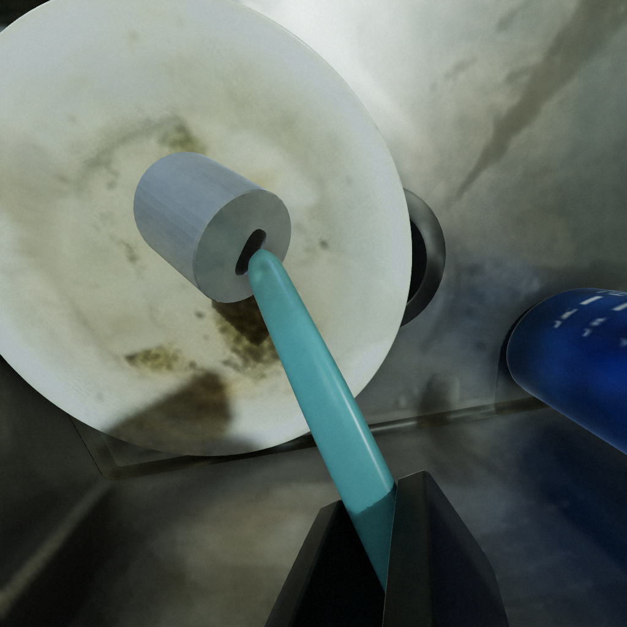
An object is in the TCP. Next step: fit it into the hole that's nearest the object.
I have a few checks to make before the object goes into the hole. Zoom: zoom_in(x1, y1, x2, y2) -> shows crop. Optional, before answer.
zoom_in(170, 210, 410, 450)
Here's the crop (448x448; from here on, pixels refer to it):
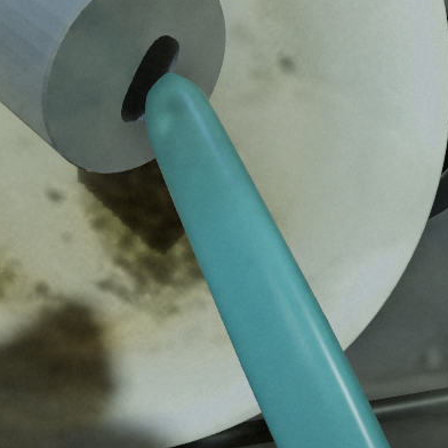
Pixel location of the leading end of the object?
(160, 83)
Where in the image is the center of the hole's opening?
(150, 81)
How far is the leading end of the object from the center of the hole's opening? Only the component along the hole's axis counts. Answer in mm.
2.4 mm
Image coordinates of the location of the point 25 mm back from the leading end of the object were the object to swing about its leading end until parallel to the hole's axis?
(252, 148)
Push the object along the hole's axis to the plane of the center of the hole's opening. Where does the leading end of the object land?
(153, 78)
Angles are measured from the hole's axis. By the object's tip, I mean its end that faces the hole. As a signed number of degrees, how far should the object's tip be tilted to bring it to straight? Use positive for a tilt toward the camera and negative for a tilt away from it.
+8.8°
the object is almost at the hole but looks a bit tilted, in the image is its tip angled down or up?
its tip is angled up.
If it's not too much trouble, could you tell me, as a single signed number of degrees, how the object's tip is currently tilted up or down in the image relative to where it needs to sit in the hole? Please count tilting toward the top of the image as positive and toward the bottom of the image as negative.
+22.6°
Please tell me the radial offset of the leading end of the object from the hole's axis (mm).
0.8
